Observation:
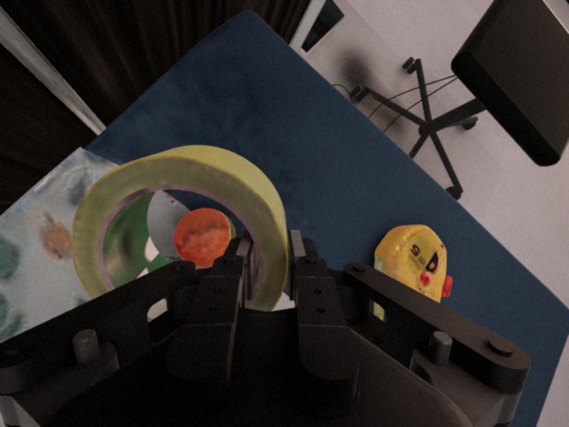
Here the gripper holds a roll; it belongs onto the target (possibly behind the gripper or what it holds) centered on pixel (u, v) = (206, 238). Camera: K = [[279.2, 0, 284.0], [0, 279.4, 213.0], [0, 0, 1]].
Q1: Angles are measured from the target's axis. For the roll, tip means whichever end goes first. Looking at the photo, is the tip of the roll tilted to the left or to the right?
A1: To the right.
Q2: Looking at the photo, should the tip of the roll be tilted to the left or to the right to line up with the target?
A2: To the left.
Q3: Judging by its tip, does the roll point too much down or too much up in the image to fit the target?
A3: up
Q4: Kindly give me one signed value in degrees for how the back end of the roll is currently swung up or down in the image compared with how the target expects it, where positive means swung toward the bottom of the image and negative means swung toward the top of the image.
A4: +24°
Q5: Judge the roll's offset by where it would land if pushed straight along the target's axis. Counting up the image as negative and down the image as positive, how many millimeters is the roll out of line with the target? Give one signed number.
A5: -7 mm
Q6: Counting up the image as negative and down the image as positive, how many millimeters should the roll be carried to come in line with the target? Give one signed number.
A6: +7 mm
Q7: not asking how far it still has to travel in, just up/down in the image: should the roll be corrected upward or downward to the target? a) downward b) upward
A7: a
